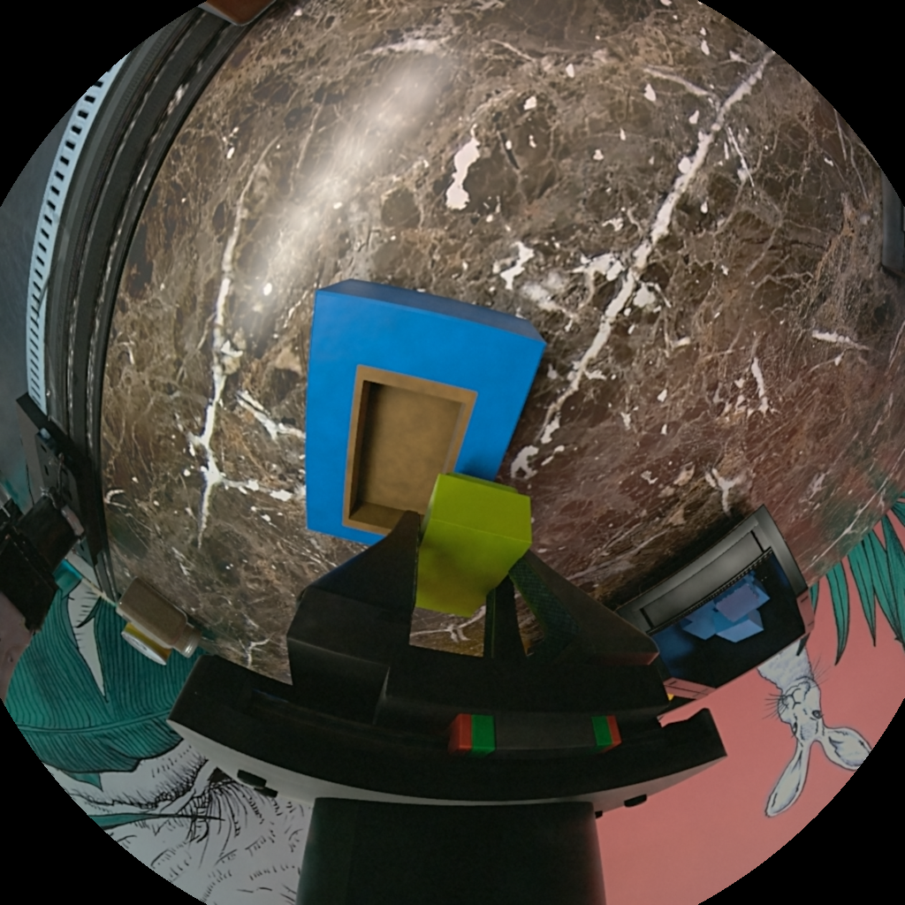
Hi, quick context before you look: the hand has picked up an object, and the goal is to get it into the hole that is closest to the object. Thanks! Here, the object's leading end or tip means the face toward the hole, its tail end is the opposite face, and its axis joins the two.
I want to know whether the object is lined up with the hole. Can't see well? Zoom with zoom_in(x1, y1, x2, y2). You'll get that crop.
zoom_in(270, 190, 720, 640)
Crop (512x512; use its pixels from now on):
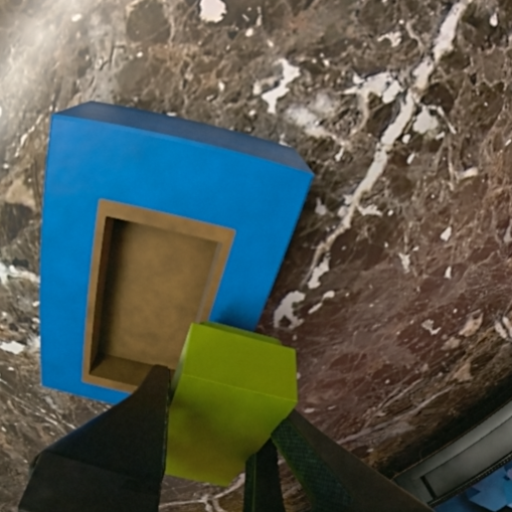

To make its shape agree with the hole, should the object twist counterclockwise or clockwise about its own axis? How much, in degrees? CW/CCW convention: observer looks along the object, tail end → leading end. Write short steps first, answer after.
Across its leading end, its midline runs from [180, 374] to [252, 392]
Matched to the hole, that would run from [179, 375] to [253, 392]
So it's rolled about 1° clockwise
Final answer: counterclockwise, 1°

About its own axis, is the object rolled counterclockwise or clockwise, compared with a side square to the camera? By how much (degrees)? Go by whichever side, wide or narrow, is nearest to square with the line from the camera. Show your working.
Across its leading end, its midline runs from [180, 374] to [252, 392]
Square to the camera, that would run from [179, 379] to [254, 388]
So it's rolled about 12° clockwise
Final answer: clockwise, 12°

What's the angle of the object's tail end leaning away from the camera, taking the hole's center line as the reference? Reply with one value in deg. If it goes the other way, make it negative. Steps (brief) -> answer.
Leading end at [216, 384]
20 mm back along its center line: [210, 433]
If it were straight, that would be at [215, 429]
The difference has a component of 5.8 px farther from the camera
At about 1.95 px/mm, that's 5.8 / 1.95 = 3.0 mm
Its tail end leans asin(3.0 / 20) = 9° that way, so its leading end points closer to the camera
Final answer: 9

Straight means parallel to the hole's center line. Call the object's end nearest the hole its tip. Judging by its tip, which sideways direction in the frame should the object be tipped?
Left

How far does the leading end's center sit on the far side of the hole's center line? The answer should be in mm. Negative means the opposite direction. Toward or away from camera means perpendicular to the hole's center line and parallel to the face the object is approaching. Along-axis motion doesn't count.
16.3
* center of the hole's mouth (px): [145, 318]
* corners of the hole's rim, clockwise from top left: [105, 215], [223, 242], [177, 395], [88, 374]
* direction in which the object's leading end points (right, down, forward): [0.11, -0.65, 0.75]
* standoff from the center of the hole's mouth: 10.4 mm
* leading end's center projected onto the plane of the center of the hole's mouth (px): [217, 364]
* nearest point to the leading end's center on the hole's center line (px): [140, 337]
